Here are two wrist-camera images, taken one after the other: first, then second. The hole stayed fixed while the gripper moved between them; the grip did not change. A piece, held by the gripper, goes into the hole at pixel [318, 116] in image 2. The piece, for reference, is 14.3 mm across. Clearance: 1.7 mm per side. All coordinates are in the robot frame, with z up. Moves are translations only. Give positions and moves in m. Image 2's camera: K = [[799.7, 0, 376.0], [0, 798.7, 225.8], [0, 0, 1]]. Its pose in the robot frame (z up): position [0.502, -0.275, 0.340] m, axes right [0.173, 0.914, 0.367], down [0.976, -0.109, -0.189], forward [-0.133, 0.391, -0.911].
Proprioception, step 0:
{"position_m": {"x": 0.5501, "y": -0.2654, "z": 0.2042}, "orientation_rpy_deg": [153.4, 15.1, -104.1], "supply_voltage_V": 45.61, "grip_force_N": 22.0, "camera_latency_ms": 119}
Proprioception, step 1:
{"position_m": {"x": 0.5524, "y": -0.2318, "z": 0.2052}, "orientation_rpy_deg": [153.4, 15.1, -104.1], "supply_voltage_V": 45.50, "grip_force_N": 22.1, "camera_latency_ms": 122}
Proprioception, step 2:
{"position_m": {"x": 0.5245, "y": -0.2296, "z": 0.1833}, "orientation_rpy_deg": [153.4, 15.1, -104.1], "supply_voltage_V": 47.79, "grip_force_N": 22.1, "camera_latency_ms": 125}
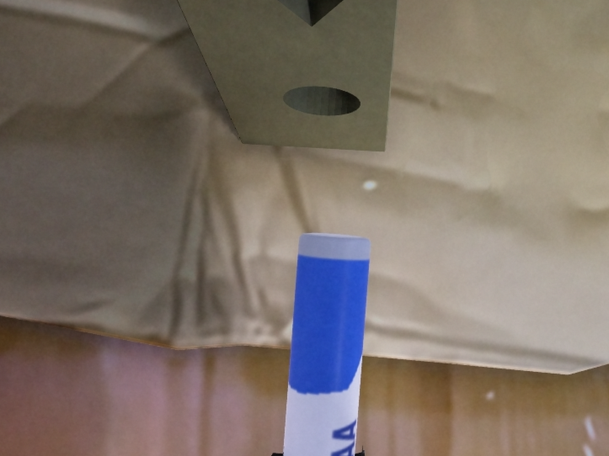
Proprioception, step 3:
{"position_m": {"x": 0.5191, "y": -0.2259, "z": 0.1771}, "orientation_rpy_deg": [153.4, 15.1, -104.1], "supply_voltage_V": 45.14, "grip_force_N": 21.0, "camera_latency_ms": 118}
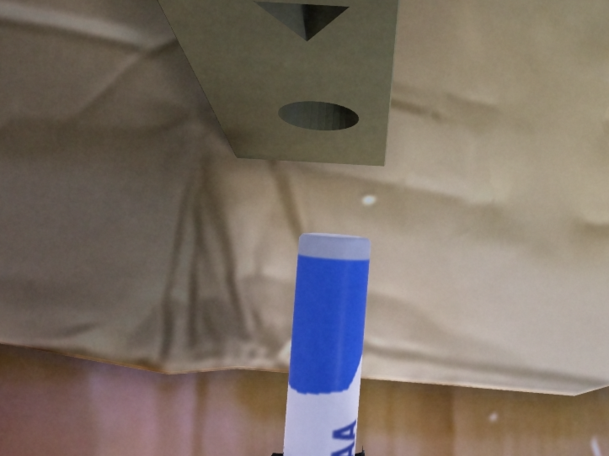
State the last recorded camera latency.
118 ms

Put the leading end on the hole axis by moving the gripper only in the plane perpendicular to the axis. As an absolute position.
{"x": 0.5186, "y": -0.2278, "z": 0.1654}

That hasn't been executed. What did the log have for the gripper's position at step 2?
{"x": 0.5245, "y": -0.2296, "z": 0.1833}
